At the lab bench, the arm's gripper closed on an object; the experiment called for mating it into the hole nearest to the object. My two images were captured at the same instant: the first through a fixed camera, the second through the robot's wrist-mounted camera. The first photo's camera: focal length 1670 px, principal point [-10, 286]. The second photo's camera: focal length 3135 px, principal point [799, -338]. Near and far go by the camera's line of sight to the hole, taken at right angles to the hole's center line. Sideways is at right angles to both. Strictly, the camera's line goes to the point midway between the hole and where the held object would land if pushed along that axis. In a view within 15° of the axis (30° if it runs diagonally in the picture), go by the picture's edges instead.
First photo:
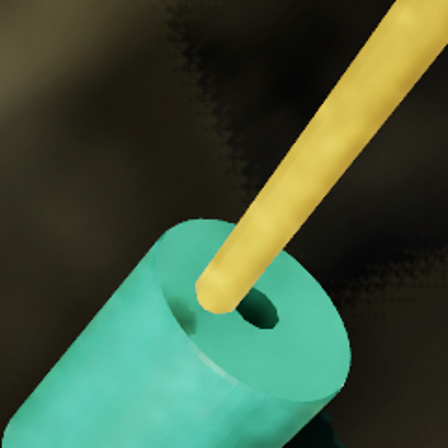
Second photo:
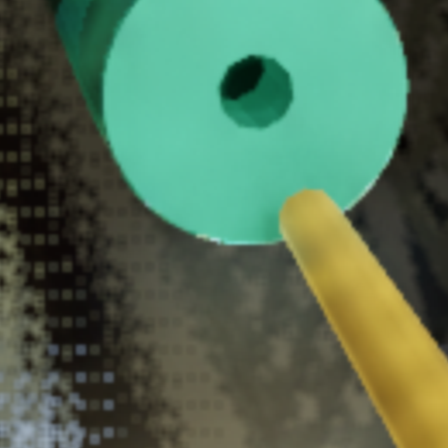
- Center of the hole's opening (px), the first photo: [254, 307]
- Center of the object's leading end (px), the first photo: [212, 299]
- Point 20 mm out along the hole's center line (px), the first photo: [369, 182]
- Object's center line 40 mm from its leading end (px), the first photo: [424, 18]
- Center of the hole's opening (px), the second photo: [256, 92]
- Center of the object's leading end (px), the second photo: [305, 214]
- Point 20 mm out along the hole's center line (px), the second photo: [284, 120]
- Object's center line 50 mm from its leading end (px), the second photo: [444, 435]
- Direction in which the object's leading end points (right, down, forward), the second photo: [-0.33, -0.12, 0.94]
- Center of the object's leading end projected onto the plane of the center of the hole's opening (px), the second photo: [300, 207]
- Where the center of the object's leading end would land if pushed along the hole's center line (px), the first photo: [192, 322]
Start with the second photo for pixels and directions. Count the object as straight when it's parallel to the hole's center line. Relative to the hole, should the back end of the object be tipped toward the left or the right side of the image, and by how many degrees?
Toward the left side, 4 degrees
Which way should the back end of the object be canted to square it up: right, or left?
It should be canted left.
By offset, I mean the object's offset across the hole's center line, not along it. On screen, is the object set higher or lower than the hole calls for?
lower
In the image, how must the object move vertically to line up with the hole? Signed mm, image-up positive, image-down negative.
+9.4 mm
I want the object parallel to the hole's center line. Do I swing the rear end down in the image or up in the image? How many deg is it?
Up, 8°
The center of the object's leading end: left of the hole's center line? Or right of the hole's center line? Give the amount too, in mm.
Right, 3.6 mm
